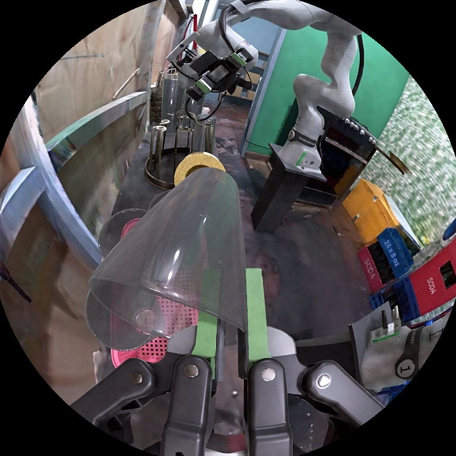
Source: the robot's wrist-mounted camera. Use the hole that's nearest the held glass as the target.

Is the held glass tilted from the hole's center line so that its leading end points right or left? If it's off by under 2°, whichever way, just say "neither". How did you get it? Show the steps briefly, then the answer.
Leading end at (210, 193)
50 mm back along its center line: (198, 226)
If it were straight, that would be at (216, 217)
The difference has a component of 18.8 px left
At about 1.45 px/mm, that's 18.8 / 1.45 = 13.0 mm
Its tail end leans asin(13.0 / 50) = 15° that way, so its leading end points right
=> Right
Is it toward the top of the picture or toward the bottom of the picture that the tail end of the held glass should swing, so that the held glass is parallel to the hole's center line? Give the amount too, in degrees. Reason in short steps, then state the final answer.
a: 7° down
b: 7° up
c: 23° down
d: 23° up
Leading end at (210, 193)
50 mm back along its center line: (198, 226)
If it were straight, that would be at (216, 217)
The difference has a component of 8.0 px toward the bottom of the picture
At about 1.27 px/mm, that's 8.0 / 1.27 = 6.3 mm
Its tail end leans asin(6.3 / 50) = 7° that way, so its leading end points toward the top of the picture
=> b
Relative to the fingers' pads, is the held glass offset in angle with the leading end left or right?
Right
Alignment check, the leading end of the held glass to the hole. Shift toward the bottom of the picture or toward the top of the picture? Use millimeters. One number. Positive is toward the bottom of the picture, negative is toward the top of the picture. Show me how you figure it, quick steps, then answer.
Leading end at (210, 193), hole at (200, 180)
Gap along the axis ≈ 150.9 mm
Pushed straight in, it lands at (205, 166)
Its miss has a component of 13.1 px toward the top of the picture
Scale that way ≈ 0.53 px/mm
Offset = 13.1 / 0.53 = 24.7 mm
=> 24.7
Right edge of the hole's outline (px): (216, 179)
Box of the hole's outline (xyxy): [184, 164, 216, 194]
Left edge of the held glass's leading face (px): (184, 192)
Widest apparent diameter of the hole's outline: 31 px
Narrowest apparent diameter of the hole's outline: 30 px
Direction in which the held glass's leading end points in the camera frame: [0.10, -0.62, 0.78]
